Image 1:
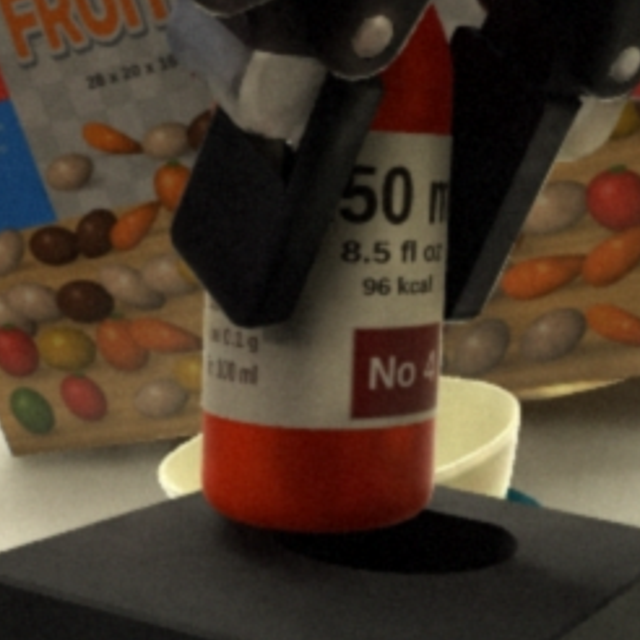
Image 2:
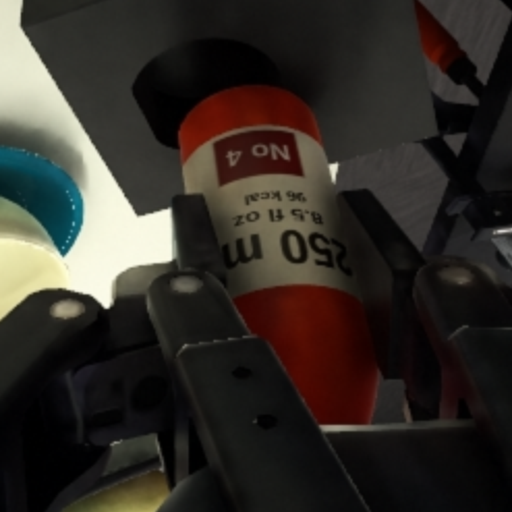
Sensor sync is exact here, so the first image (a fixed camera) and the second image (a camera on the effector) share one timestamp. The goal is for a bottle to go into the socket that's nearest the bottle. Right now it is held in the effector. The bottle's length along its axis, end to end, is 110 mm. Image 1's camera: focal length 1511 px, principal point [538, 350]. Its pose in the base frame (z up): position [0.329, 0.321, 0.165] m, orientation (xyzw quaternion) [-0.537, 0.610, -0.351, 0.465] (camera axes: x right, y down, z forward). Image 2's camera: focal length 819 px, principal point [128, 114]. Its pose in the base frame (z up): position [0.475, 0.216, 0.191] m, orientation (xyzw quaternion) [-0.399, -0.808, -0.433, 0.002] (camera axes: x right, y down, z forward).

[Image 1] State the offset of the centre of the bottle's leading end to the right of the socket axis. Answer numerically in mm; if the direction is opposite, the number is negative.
-11
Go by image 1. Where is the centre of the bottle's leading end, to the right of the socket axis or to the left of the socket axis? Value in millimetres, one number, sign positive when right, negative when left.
-11
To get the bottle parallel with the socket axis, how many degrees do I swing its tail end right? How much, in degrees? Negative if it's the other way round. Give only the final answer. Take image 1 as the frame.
+3
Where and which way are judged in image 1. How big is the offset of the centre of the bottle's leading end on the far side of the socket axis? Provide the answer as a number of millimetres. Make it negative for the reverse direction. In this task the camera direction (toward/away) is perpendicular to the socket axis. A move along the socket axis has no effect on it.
-1
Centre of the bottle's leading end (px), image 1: [317, 509]
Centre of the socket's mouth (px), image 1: [395, 534]
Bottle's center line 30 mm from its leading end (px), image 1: [324, 298]
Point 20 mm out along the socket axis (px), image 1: [406, 398]
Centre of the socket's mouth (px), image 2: [206, 98]
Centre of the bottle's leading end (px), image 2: [244, 127]
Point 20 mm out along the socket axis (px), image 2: [215, 160]
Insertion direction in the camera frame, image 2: [-0.03, -0.69, 0.72]
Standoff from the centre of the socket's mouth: 3 mm
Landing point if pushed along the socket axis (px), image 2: [242, 118]
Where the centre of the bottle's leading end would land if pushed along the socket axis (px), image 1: [316, 530]
